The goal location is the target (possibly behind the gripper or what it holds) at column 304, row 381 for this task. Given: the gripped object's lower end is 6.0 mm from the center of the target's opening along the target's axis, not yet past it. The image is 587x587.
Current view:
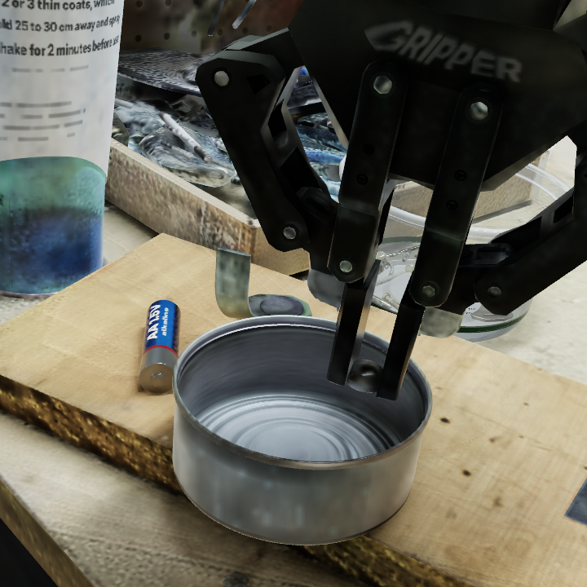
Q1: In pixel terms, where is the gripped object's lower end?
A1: [364, 379]
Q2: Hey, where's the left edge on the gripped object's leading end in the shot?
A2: [342, 375]
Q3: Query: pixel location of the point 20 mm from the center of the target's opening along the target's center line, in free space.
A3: [310, 330]
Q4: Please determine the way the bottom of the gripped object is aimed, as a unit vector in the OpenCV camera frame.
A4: [-0.19, 0.83, 0.52]
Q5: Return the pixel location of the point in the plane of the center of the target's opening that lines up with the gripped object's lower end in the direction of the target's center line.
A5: [361, 394]
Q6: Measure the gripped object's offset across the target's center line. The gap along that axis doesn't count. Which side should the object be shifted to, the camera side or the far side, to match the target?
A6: The far side, 2.5 mm.
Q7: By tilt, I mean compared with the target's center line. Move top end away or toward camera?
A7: away
